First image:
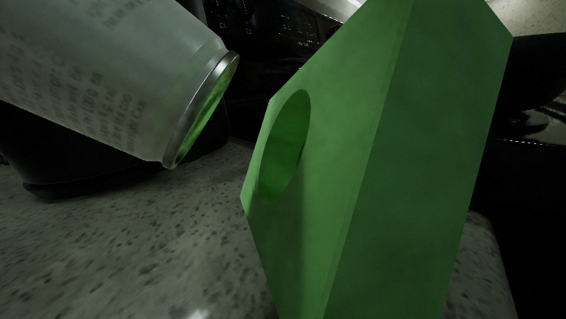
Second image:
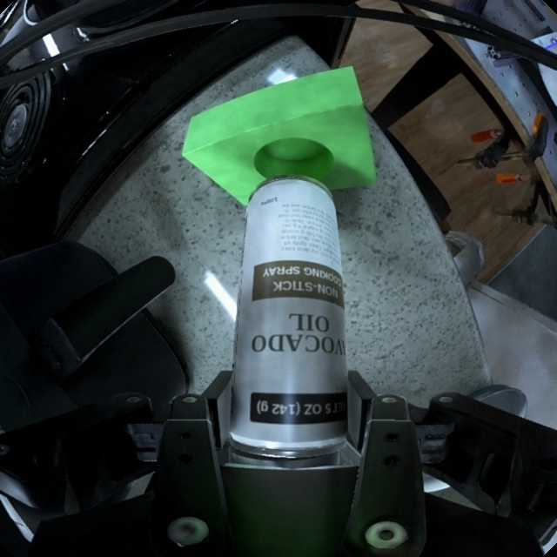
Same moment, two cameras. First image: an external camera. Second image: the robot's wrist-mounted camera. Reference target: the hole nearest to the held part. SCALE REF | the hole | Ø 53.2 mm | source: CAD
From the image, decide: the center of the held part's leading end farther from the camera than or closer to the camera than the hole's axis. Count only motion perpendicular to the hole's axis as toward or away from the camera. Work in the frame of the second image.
closer

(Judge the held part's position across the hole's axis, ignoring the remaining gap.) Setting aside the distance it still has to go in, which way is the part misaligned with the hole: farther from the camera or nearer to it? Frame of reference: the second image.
Nearer

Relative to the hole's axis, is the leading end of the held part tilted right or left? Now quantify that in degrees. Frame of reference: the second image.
0°

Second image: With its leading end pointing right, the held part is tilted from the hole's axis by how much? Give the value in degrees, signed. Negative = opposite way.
0

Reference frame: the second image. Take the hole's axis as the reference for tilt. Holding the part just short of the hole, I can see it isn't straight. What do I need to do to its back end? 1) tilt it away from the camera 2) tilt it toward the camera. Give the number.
1

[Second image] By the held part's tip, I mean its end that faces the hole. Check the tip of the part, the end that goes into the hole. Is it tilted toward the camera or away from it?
Away from it

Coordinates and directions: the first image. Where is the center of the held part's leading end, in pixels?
[207, 114]

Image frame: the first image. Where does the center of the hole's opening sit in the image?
[278, 146]

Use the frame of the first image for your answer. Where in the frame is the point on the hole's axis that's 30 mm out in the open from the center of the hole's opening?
[211, 123]

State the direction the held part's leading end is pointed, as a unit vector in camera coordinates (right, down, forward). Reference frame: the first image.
[0.78, 0.47, 0.40]

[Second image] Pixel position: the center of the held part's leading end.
[291, 204]

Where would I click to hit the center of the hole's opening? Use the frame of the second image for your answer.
[294, 163]

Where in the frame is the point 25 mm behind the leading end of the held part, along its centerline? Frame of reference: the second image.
[291, 239]

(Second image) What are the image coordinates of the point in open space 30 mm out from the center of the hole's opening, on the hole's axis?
[294, 203]

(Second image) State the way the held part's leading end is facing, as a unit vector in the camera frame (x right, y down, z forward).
[0.02, -0.91, 0.41]

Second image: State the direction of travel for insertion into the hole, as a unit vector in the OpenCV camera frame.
[0.01, -0.98, 0.20]

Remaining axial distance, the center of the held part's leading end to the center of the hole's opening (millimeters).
32.4 mm

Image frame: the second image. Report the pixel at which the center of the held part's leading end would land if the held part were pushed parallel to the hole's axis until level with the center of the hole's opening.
[290, 161]

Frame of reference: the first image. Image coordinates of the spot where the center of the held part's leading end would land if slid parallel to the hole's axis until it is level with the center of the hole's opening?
[279, 139]
